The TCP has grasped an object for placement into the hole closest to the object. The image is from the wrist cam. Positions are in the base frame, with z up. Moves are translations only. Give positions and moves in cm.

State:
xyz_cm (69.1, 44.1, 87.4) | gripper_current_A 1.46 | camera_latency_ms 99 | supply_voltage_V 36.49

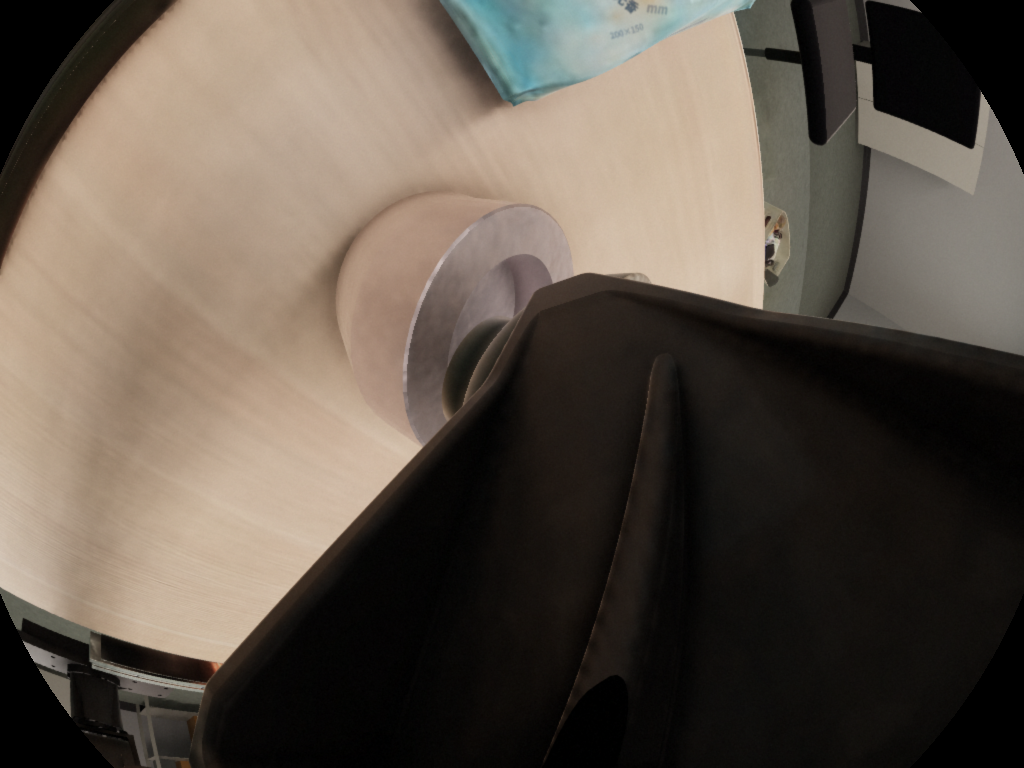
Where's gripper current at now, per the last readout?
1.46 A
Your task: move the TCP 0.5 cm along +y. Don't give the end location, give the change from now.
(0.0, 0.5, 0.0)
